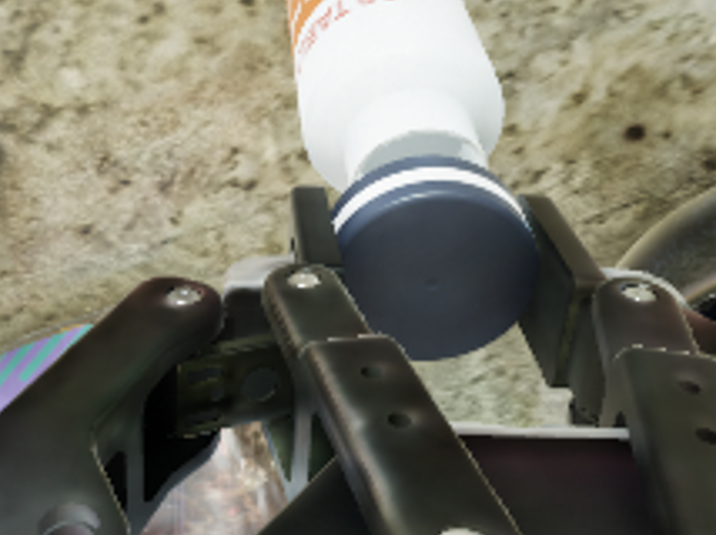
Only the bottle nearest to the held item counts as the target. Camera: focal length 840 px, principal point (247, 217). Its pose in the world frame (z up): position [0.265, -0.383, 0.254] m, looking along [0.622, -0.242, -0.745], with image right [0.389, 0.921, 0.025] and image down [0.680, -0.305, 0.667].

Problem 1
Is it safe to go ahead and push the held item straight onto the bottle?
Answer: Not yet. Swing the held item's tail end 10° to the far side, pivoting on its leading end. Move the held item 3 mm right and 10 mm to the far side. Then guide it straight on.
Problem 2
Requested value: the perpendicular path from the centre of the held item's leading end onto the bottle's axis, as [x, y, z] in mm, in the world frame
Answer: [10.4, 1.9, 0.0]
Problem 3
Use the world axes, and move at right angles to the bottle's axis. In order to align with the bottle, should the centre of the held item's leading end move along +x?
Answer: yes
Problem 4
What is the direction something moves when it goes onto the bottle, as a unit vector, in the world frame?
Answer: [0.00, 0.00, -1.00]
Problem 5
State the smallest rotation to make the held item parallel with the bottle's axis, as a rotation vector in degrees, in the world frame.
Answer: [1, 10, 0]
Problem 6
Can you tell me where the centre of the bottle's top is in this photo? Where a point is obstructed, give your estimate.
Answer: (419, 183)
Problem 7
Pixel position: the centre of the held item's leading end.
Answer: (421, 241)
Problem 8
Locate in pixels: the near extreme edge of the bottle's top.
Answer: (405, 131)
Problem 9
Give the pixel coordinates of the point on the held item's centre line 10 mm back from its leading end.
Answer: (429, 270)
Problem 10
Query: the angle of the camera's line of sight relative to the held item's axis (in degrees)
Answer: 35°
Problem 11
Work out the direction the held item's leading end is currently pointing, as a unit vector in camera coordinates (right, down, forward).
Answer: [0.03, -0.54, 0.84]
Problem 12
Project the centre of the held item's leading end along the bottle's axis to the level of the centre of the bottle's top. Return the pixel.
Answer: (398, 154)
